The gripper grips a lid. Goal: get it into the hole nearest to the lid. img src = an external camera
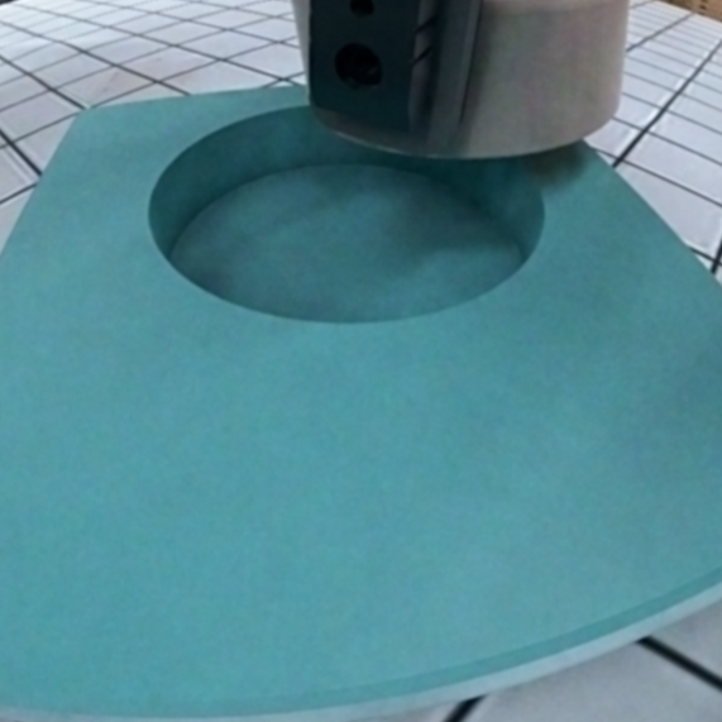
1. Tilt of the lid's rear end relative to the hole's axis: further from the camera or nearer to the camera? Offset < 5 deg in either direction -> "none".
none

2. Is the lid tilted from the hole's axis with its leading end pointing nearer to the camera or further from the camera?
Further

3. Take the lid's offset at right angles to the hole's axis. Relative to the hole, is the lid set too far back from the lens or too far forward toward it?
Too far back from the lens, 28.4 mm.

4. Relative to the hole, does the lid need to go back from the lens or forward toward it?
Forward toward the lens, 28.4 mm.

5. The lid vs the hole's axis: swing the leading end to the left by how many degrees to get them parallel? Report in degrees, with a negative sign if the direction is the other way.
8

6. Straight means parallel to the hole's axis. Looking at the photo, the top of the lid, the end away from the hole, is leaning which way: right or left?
left

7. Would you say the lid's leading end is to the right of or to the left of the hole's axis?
Right

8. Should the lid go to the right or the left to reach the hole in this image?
The left

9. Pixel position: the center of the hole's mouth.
(346, 180)

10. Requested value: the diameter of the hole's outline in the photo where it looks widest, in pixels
395 px

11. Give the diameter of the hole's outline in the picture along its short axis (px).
219 px

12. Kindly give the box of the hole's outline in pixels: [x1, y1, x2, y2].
[149, 103, 544, 321]

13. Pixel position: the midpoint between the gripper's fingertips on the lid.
(453, 50)

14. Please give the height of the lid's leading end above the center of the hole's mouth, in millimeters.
8.8 mm

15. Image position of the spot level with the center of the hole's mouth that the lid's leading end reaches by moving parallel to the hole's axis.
(460, 120)
